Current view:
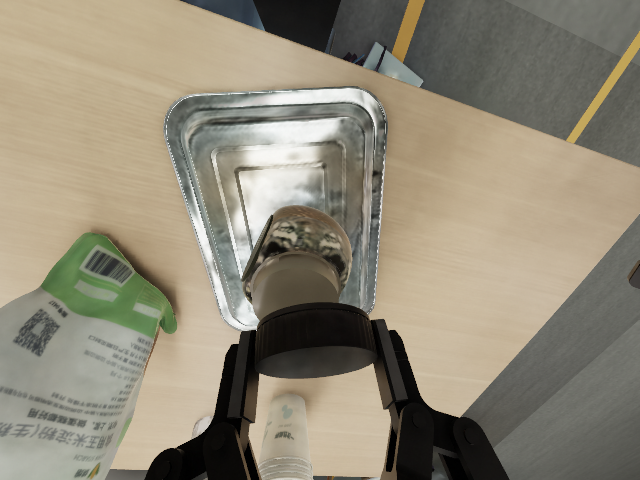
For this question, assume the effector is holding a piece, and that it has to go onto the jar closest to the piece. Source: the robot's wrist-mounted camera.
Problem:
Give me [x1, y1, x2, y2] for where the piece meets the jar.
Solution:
[250, 220, 450, 420]
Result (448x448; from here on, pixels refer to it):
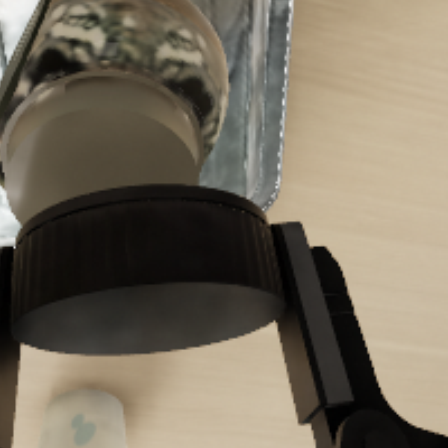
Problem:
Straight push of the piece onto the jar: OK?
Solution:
Not yet. Tilt the piece's back end 22.8° towards the camera, pivoting on its leading end. Move the piece 10.7 mm left. Then slide it straight on.
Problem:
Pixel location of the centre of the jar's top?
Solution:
(103, 189)
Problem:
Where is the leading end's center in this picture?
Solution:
(143, 240)
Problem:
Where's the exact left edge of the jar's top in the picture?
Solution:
(4, 192)
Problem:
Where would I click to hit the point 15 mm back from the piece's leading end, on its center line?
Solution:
(147, 304)
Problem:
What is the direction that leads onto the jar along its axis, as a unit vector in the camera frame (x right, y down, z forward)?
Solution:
[-0.07, -0.44, 0.89]
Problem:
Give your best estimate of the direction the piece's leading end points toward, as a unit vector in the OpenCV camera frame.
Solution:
[-0.08, -0.75, 0.65]
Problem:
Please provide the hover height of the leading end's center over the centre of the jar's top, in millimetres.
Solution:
19.3 mm
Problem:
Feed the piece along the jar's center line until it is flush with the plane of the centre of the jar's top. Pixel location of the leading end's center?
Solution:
(140, 188)
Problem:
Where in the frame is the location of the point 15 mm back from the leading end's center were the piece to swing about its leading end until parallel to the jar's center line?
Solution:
(146, 291)
